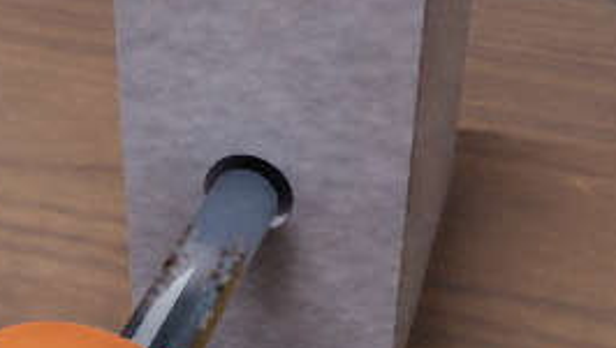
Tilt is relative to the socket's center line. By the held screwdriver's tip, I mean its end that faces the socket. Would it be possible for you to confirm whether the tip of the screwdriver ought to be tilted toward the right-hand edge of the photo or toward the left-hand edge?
It ought to be tilted toward the left-hand edge.
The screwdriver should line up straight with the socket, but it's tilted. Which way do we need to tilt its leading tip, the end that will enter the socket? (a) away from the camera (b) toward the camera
b
